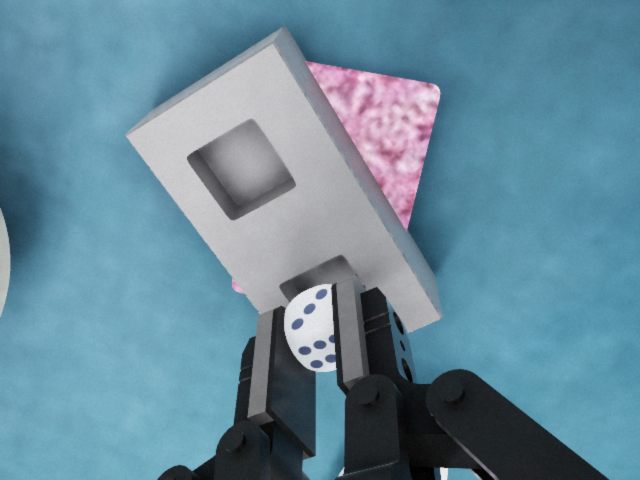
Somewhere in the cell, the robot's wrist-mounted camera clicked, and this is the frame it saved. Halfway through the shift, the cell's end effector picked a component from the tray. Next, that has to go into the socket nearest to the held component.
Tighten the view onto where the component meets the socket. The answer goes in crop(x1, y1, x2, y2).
crop(260, 180, 470, 390)
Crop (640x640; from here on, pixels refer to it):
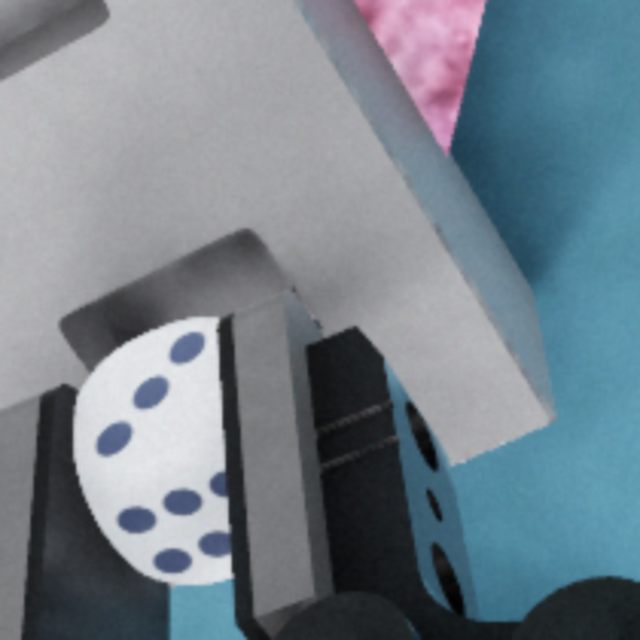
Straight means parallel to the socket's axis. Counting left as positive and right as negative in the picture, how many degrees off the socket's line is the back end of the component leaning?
-7.2°
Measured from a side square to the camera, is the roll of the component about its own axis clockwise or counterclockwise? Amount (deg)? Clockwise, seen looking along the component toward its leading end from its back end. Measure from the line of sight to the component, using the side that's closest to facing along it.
26.2° counterclockwise
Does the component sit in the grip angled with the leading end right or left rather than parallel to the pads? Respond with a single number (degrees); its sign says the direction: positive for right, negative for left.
-1.0
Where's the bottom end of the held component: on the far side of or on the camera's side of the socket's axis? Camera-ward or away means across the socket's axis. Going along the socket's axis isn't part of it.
camera's side
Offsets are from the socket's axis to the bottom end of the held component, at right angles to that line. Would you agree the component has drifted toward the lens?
Yes
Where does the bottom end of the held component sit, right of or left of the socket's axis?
left
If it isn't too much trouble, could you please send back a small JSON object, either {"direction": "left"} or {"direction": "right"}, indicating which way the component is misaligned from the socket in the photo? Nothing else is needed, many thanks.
{"direction": "left"}
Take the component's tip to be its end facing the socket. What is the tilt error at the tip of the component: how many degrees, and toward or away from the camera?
10.3° toward the camera
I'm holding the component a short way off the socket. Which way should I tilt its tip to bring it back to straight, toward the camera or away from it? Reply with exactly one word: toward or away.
away
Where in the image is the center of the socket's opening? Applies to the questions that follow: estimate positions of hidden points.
(210, 359)
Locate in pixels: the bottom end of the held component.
(193, 383)
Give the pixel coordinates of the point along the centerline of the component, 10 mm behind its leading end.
(198, 458)
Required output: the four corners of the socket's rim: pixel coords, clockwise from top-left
(51, 321), (252, 221), (367, 397), (171, 486)
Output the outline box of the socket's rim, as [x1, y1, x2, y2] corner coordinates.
[51, 221, 367, 486]
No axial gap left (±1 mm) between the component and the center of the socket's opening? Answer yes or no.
no
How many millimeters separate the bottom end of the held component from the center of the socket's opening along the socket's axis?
8.7 mm
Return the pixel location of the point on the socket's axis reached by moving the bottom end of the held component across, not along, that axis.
(205, 407)
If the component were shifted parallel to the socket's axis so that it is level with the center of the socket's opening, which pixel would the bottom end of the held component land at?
(198, 335)
